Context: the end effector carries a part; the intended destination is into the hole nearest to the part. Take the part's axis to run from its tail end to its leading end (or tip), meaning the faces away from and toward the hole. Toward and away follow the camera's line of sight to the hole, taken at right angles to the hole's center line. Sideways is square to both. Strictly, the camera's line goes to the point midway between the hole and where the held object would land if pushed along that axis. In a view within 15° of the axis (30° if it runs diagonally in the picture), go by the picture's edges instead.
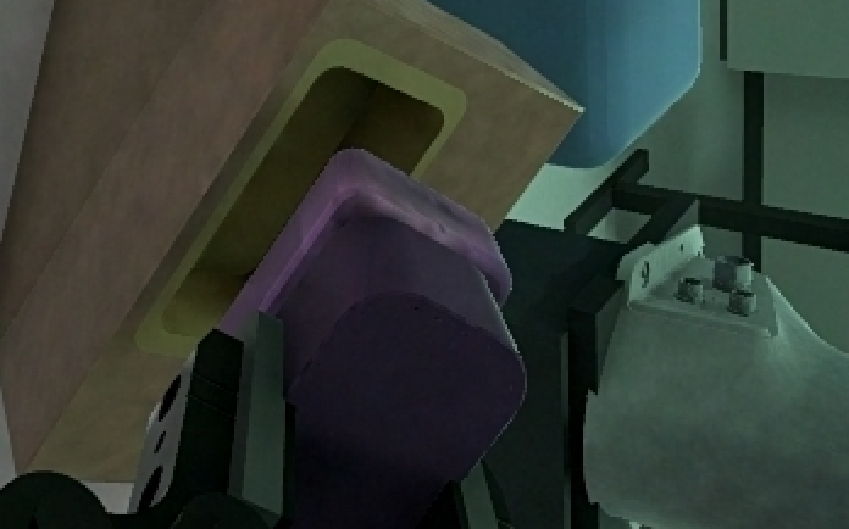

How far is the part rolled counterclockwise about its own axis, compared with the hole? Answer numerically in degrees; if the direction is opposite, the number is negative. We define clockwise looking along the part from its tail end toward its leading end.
0
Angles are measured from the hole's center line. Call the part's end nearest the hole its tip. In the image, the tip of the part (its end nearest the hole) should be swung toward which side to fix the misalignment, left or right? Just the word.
left
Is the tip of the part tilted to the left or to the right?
The tip is tilted to the right.
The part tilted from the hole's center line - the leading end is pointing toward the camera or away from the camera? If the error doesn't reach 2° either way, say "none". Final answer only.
away
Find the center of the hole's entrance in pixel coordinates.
(305, 219)
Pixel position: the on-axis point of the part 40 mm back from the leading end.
(343, 491)
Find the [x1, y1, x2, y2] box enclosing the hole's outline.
[150, 59, 452, 352]
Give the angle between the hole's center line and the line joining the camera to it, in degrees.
47°
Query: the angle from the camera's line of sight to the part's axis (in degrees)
33°
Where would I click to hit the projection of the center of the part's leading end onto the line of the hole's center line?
(361, 305)
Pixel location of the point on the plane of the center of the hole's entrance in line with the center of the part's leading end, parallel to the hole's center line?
(270, 230)
